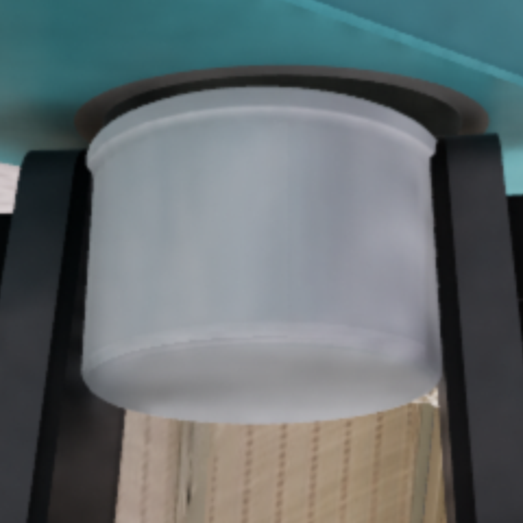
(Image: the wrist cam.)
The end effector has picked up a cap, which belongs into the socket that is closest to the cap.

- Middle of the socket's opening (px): (284, 130)
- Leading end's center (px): (267, 166)
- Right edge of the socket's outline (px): (460, 130)
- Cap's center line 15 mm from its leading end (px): (266, 316)
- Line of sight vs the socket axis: 74 degrees
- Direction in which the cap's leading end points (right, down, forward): [-0.03, -0.90, 0.44]
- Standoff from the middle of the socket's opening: 3.7 mm
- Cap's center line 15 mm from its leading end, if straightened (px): (267, 322)
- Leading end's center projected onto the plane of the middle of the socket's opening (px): (267, 129)
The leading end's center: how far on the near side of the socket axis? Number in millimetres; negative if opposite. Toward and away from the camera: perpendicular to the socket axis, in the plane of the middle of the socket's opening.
0.3
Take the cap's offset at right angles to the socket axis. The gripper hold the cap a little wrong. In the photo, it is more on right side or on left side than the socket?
Left side
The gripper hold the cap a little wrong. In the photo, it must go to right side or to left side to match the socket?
Right side
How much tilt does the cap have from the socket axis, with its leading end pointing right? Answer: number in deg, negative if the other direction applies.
0
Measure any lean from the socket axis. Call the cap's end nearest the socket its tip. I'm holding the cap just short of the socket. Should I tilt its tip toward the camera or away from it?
Toward the camera.
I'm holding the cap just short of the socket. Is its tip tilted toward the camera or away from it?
Away from the camera.
